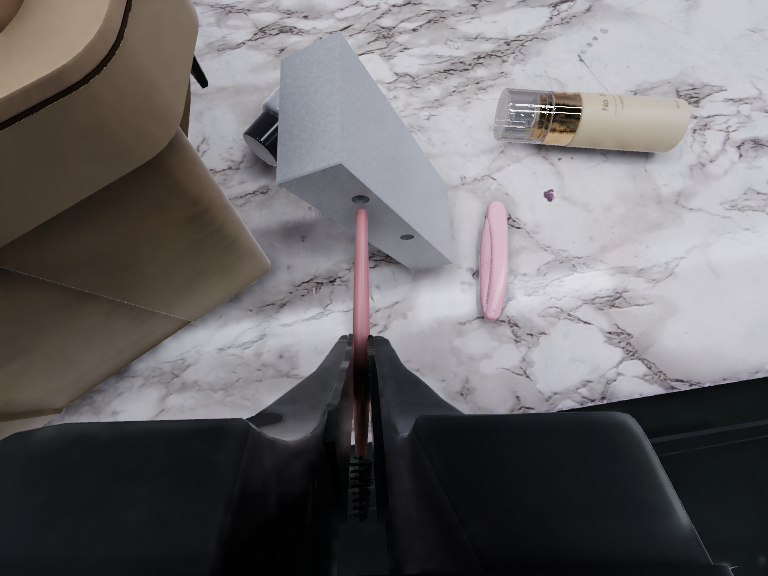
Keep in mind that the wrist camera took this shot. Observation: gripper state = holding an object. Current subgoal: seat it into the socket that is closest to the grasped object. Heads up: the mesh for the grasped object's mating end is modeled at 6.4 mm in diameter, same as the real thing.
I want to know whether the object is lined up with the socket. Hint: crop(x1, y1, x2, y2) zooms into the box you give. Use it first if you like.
crop(290, 180, 410, 300)
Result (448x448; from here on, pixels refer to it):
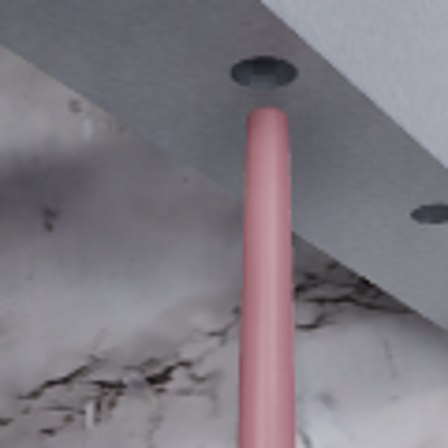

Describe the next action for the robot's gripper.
Tilt the object's rear end 4° nearer to the camera, pivoting on its leading end. Shift the object 6.3 mm nearer to the camera. Then slide it straight in.
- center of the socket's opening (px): (263, 73)
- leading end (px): (267, 112)
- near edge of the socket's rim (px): (263, 56)
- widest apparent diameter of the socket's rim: 68 px
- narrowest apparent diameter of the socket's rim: 32 px
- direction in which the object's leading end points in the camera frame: [-0.01, -0.98, 0.18]
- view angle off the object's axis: 68°
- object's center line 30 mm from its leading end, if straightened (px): (272, 372)
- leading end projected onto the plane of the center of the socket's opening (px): (267, 99)
